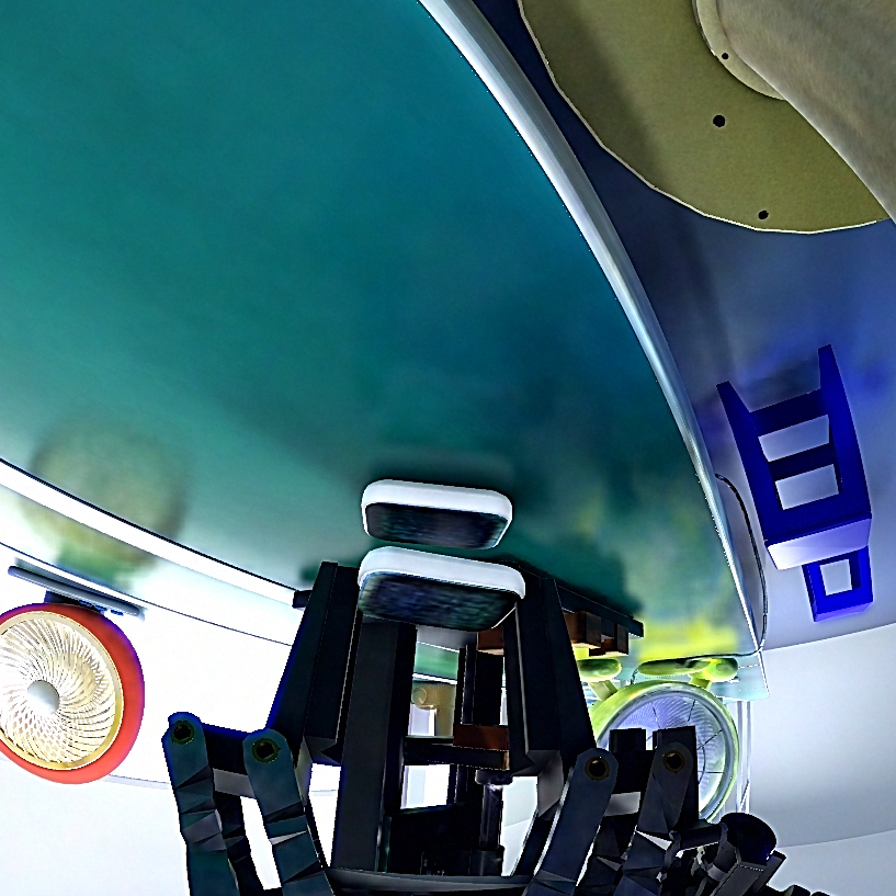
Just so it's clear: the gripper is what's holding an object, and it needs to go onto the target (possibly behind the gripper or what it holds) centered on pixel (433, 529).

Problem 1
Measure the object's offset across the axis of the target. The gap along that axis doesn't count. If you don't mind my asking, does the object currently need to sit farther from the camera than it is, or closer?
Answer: farther
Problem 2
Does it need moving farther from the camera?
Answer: Yes.
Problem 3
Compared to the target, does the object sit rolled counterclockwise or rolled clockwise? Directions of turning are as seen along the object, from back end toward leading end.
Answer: Clockwise
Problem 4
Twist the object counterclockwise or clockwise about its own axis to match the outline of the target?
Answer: Counterclockwise
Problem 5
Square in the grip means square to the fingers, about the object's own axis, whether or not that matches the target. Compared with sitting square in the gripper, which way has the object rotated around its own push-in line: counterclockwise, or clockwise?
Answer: It has rotated clockwise, by 10.1 degrees.
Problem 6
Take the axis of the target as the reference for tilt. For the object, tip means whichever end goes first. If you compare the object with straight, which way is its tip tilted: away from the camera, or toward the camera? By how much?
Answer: Away from the camera, 11.0 degrees
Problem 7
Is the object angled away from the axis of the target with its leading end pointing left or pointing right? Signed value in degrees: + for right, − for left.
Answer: -1.0
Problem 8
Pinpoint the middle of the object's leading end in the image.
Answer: [436, 574]
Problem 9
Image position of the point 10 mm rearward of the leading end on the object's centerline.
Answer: [434, 604]
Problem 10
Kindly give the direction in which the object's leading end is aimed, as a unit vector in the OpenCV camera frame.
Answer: [0.06, -0.76, 0.64]
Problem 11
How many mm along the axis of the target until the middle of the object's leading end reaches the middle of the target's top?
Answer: 17.3 mm
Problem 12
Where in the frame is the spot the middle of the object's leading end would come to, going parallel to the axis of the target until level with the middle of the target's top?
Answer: [440, 522]
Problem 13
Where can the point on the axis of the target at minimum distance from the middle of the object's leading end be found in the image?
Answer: [429, 579]
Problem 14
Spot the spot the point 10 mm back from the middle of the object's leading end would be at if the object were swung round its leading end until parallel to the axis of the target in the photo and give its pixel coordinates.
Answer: [434, 606]
